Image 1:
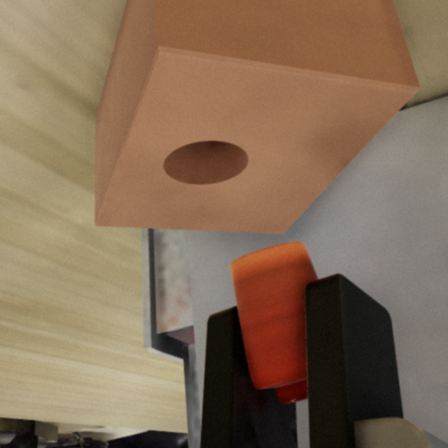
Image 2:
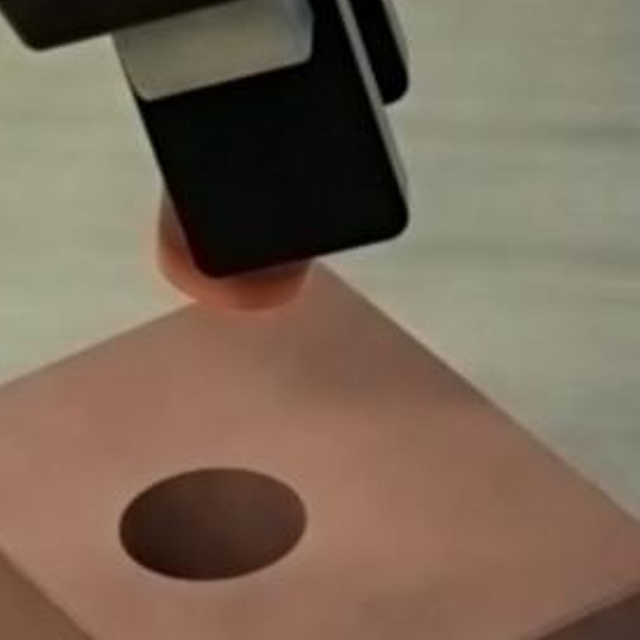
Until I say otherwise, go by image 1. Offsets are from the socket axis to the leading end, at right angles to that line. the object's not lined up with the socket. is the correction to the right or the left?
to the left
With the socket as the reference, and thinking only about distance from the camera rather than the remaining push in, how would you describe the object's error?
Closer to the camera than the target
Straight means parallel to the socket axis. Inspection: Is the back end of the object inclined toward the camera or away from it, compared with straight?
The back end is inclined 12° away from the camera.
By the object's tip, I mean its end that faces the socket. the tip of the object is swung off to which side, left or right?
left
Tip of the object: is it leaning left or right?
Left.
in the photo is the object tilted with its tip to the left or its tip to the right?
left
